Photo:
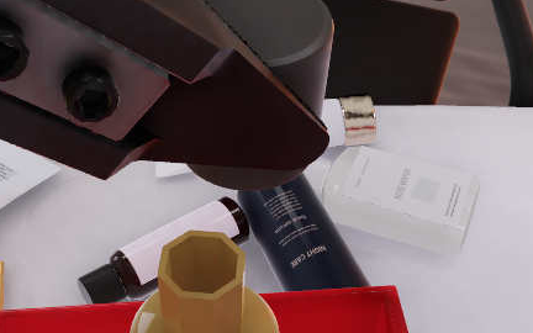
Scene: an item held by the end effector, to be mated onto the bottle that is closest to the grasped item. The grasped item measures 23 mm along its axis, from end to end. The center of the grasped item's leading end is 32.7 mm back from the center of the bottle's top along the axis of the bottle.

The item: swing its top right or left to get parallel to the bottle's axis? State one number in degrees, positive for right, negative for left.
-1
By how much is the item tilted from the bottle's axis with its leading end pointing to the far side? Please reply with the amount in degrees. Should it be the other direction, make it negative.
-1
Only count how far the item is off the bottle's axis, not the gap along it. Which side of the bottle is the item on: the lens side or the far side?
the lens side
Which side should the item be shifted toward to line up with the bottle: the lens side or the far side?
the far side
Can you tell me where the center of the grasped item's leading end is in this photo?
(246,143)
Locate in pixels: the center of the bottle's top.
(201,263)
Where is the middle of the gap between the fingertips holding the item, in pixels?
(294,108)
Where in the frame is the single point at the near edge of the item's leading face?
(248,194)
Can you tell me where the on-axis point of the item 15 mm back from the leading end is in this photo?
(250,65)
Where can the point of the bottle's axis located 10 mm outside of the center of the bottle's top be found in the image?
(200,230)
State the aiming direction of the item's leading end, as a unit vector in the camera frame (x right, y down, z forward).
[0.01, 0.64, 0.77]
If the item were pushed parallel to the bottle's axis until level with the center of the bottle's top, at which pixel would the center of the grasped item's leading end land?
(242,268)
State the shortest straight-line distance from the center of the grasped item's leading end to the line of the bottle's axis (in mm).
8
